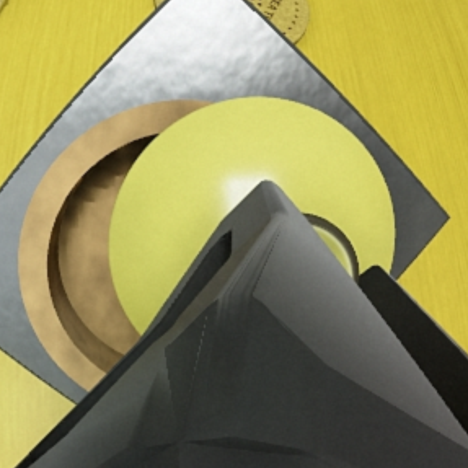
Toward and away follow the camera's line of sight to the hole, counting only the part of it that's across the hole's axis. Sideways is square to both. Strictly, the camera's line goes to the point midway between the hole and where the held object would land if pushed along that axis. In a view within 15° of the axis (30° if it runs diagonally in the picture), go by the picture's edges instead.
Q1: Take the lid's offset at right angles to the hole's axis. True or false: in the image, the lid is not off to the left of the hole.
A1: True
